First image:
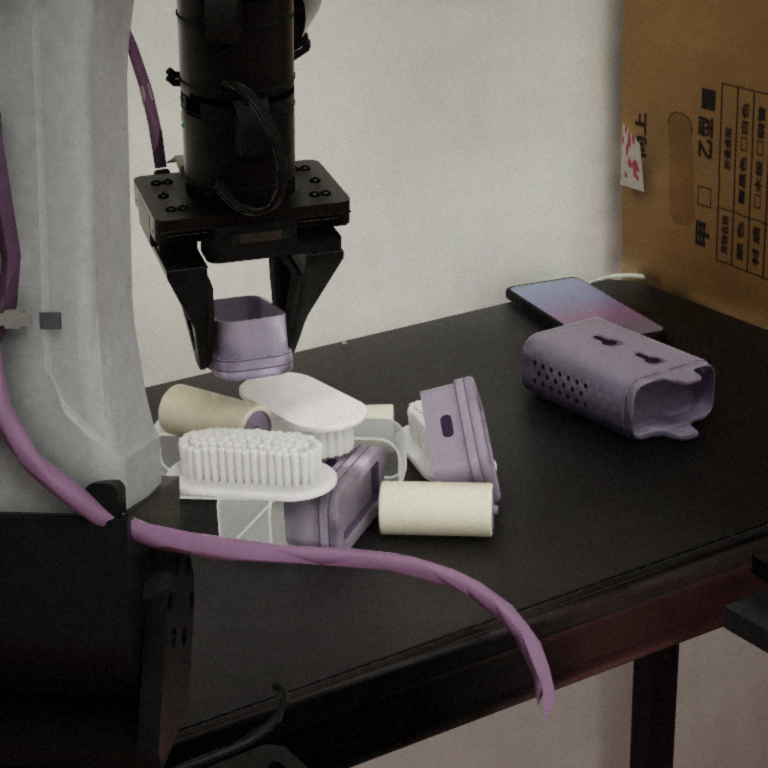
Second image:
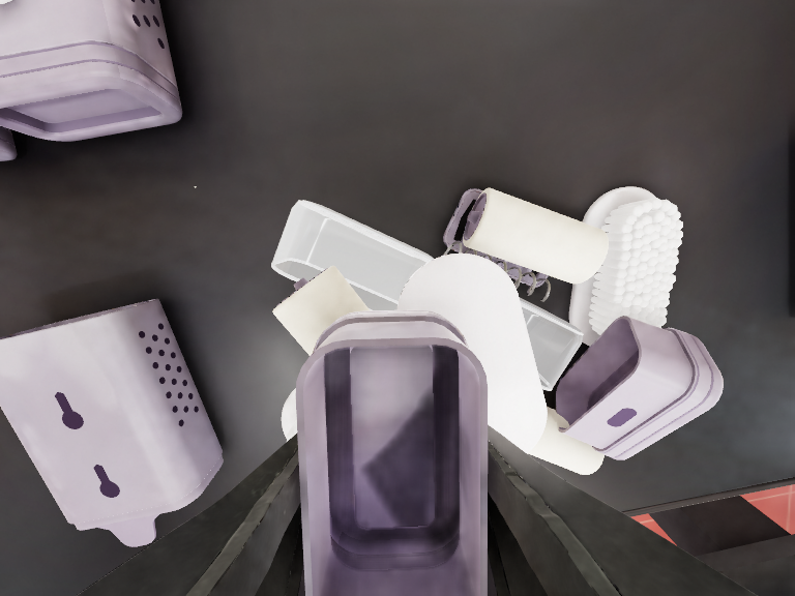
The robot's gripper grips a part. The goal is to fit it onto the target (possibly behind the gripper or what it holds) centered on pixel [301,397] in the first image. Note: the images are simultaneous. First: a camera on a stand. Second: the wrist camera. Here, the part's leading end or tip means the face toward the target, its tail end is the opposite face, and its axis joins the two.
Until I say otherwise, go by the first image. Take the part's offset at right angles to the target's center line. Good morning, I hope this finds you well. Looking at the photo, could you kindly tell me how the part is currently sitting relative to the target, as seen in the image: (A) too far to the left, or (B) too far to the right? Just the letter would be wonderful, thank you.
A
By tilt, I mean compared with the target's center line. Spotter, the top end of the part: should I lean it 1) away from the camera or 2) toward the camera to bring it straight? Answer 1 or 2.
2
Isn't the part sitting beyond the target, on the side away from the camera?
No
